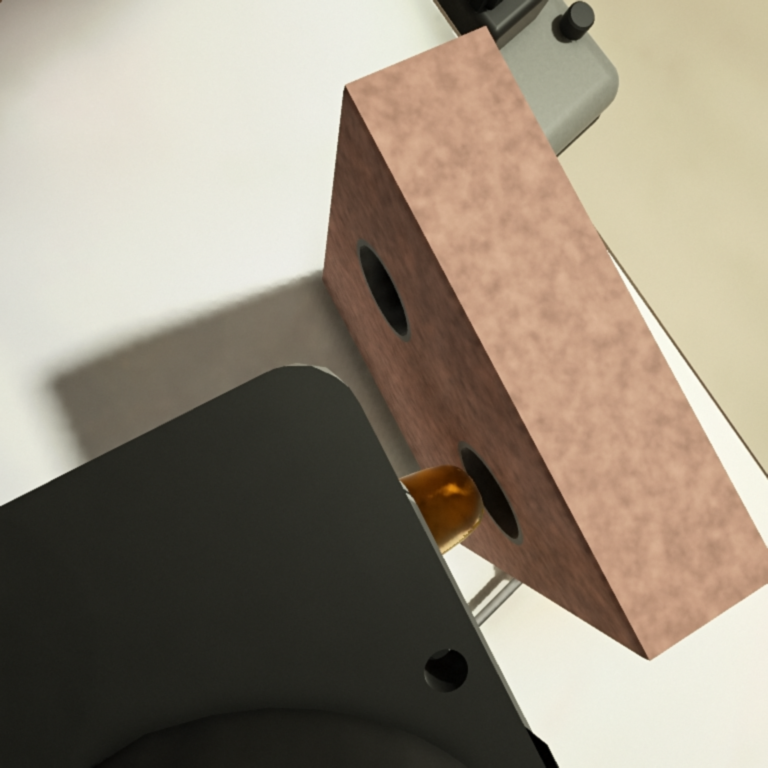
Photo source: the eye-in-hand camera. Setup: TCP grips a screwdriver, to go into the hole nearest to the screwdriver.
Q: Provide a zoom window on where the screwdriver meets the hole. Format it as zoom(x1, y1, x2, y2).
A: zoom(410, 380, 620, 590)
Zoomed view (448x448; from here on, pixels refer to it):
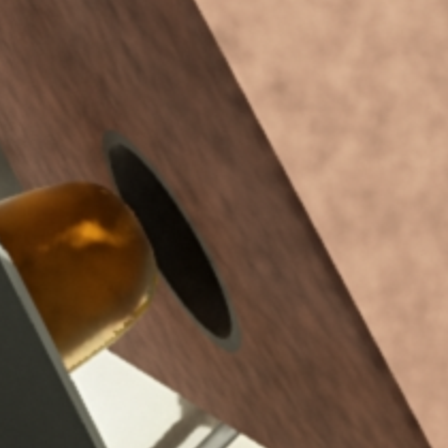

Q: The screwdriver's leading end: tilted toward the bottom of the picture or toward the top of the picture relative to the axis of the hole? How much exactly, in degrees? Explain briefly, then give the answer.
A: Leading end at (138, 229)
10 mm back along its center line: (67, 267)
If it were straight, that would be at (68, 268)
The difference has a component of 1.3 px toward the top of the picture
At about 8.37 px/mm, that's 1.3 / 8.37 = 0.2 mm
Its tail end leans asin(0.2 / 10) = 1° that way, so its leading end points toward the bottom of the picture
So: Down, 1°

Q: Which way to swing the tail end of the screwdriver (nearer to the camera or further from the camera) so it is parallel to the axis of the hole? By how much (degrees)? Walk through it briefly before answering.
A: If it were straight, the screwdriver would be seen about 78° from end-on
It's seen about 79° from end-on
Its tail end leans 79 - 78 = 1° further from the camera, so its leading end points nearer to the camera
So: Nearer, 1°

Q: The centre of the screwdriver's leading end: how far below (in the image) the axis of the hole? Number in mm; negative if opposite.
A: -2.8

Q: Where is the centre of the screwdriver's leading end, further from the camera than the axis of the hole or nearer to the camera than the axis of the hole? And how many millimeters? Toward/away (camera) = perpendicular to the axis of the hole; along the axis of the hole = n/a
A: Further, 7.6 mm

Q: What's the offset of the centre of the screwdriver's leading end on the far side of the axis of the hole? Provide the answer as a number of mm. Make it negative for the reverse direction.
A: 7.6

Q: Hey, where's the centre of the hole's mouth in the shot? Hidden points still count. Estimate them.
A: (167, 240)

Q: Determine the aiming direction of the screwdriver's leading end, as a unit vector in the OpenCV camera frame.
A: [0.88, -0.44, 0.14]

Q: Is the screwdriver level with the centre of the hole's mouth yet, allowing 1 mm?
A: Yes

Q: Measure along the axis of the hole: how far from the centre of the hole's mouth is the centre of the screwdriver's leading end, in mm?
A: 0.8 mm

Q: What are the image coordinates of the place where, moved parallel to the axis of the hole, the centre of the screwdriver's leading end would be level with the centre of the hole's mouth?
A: (143, 226)
